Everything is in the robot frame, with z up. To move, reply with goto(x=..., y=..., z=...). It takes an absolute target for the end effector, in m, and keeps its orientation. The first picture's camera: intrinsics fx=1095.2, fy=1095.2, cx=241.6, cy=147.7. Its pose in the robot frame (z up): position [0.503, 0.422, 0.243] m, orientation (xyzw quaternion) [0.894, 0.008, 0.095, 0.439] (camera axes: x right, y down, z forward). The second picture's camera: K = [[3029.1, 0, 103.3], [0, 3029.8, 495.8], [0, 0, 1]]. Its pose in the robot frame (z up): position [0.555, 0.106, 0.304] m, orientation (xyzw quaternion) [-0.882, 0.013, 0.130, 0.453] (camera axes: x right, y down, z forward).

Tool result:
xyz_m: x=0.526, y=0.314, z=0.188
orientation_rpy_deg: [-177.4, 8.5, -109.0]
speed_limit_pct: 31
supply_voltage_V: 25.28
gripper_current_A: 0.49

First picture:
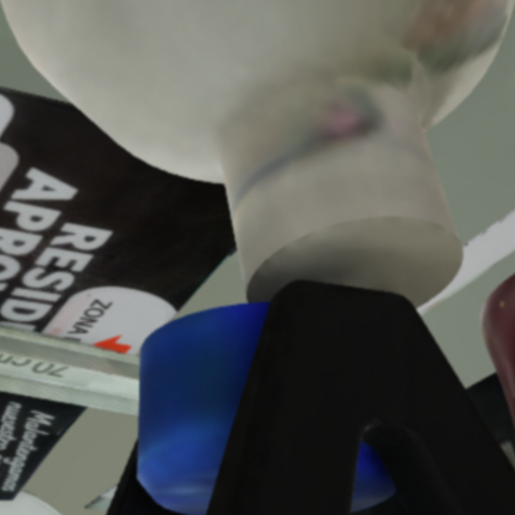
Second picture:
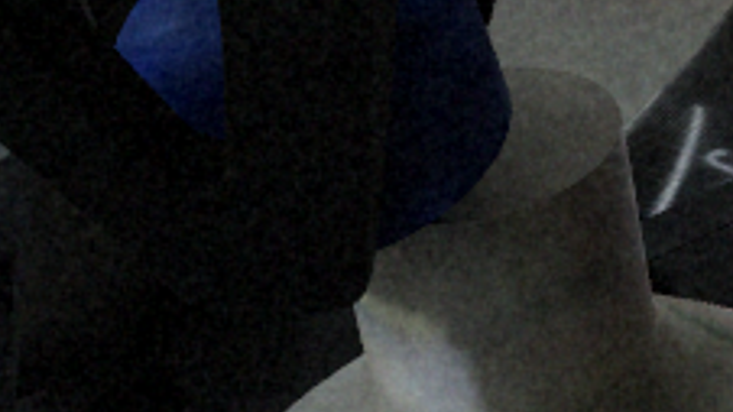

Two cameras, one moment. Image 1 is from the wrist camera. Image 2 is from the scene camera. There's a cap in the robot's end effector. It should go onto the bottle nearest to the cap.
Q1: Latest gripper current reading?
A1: 0.49 A
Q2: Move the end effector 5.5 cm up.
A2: goto(x=0.526, y=0.314, z=0.243)
